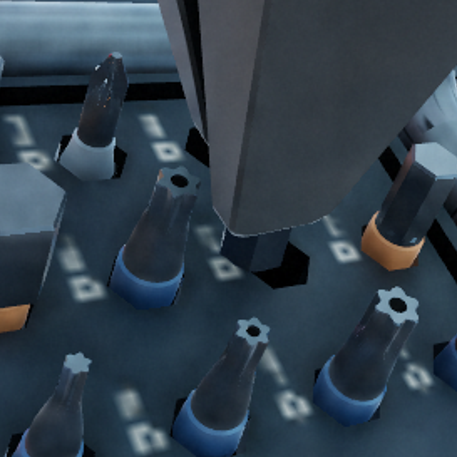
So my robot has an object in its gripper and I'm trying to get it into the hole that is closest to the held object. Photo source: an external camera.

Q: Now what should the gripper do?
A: Swing the object's rear end 5° to the right and 3° toward the viewer, pivoting on its bottom. Move the object 3.1 mm to the right and 3.1 mm away from the viewer. Then slide it straight in.
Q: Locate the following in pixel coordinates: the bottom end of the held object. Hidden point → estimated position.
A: (250, 252)
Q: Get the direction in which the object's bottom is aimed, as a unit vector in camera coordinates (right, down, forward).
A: [-0.31, 0.74, 0.59]
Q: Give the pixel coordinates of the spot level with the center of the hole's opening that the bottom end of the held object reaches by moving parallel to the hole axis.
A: (243, 270)
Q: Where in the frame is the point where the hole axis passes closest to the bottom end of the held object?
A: (285, 245)
